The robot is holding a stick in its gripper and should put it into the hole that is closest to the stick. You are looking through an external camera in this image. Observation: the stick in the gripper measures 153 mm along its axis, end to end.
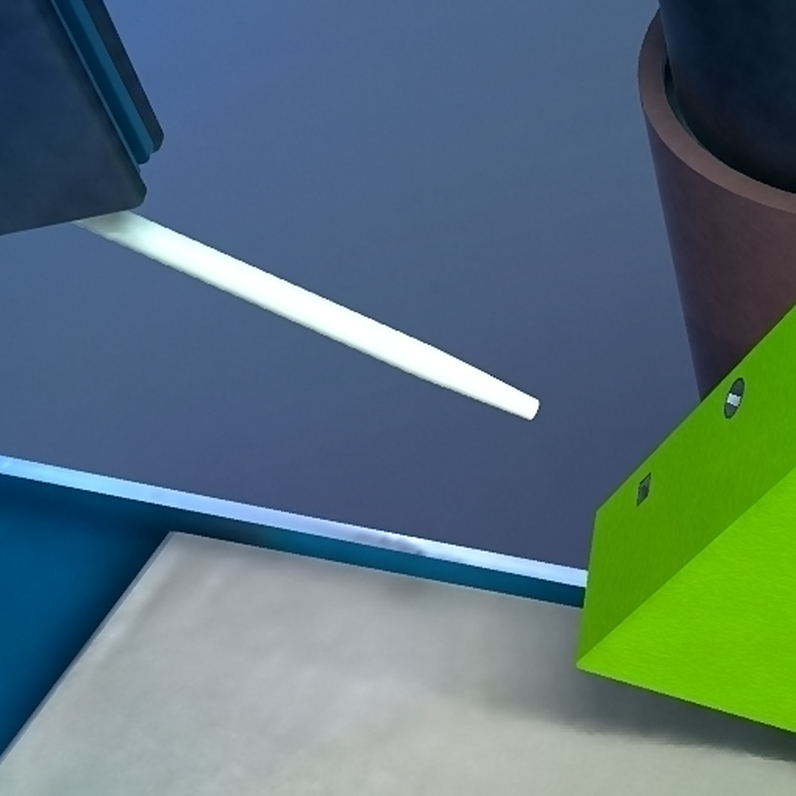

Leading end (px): (536, 411)
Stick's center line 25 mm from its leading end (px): (385, 343)
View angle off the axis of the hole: 70 degrees
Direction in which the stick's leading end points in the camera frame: [0.87, 0.38, 0.30]
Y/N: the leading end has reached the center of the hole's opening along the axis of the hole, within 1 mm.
No
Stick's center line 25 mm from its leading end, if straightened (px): (377, 359)
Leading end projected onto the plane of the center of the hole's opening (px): (704, 466)
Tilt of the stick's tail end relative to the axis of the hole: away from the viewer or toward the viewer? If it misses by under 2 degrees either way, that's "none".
Toward
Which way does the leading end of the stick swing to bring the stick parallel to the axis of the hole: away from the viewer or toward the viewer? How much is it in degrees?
4 degrees toward
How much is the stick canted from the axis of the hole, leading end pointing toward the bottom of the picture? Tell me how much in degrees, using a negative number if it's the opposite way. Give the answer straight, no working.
6
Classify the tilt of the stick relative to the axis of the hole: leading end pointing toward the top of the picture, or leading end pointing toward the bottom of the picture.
Down
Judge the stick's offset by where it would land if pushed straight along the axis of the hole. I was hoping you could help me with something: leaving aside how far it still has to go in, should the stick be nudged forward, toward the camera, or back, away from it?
forward
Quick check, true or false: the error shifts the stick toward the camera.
False
